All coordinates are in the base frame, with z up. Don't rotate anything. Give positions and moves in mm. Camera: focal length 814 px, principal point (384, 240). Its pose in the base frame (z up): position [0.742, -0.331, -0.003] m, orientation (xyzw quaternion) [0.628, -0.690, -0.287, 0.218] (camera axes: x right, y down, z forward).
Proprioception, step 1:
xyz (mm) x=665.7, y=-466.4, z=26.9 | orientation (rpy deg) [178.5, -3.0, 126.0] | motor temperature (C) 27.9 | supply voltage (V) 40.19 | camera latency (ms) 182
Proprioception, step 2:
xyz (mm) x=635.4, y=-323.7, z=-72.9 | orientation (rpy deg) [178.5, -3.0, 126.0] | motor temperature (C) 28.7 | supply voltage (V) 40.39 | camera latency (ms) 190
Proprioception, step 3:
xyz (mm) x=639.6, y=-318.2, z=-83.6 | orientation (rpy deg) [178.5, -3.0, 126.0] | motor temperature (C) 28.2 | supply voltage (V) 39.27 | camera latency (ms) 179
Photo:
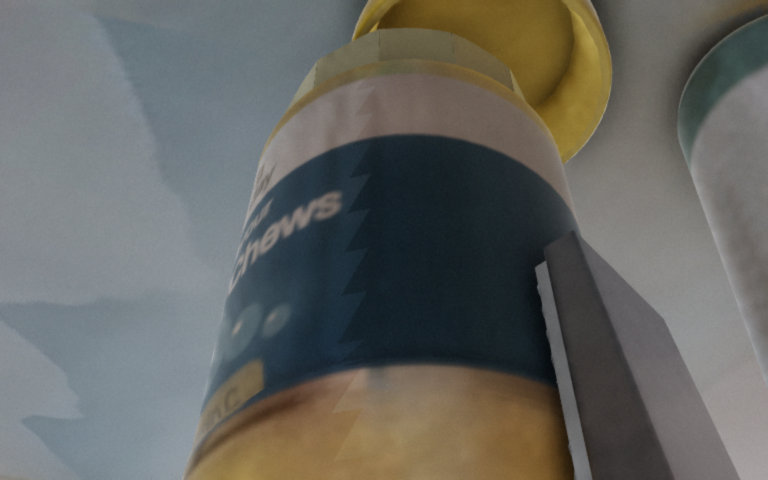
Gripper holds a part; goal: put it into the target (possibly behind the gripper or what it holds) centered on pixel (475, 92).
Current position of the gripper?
x=639.6, y=-318.2, z=-83.6

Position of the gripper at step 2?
x=635.4, y=-323.7, z=-72.9

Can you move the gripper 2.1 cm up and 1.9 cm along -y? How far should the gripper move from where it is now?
x=0.0, y=-19.0, z=21.0
